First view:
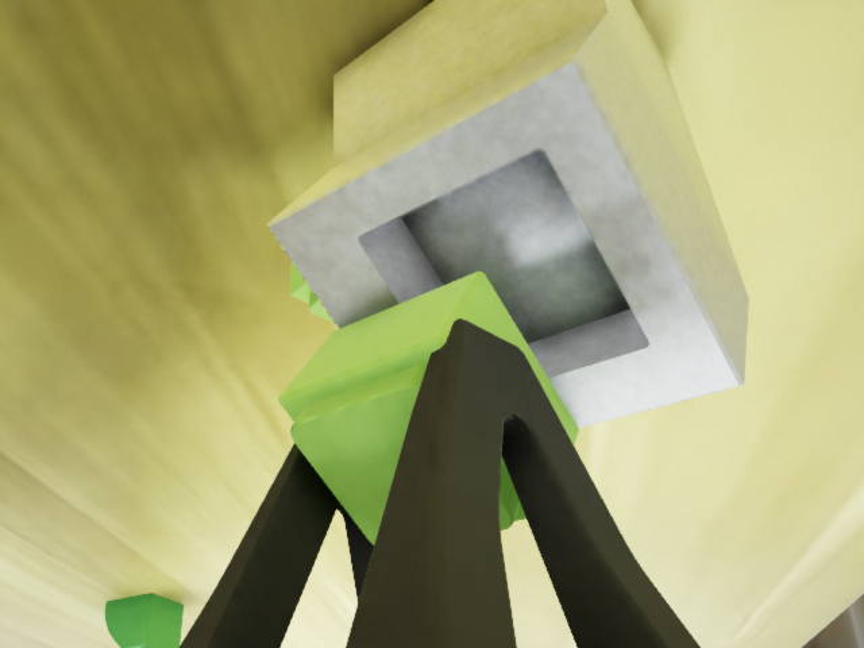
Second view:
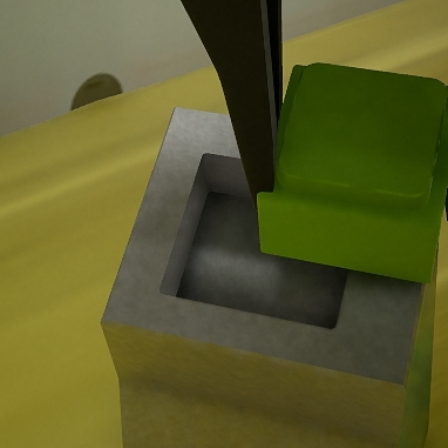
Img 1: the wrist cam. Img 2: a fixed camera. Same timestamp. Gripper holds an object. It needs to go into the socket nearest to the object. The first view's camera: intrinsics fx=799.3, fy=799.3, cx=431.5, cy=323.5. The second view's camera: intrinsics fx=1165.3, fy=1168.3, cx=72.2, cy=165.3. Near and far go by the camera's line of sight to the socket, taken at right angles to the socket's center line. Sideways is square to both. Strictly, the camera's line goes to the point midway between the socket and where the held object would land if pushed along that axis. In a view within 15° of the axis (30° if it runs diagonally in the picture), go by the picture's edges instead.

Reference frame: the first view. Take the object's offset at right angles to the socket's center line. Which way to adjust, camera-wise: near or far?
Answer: Near.

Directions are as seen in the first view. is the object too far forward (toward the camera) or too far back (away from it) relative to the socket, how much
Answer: too far back, 20 mm

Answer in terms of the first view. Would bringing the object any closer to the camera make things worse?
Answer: No
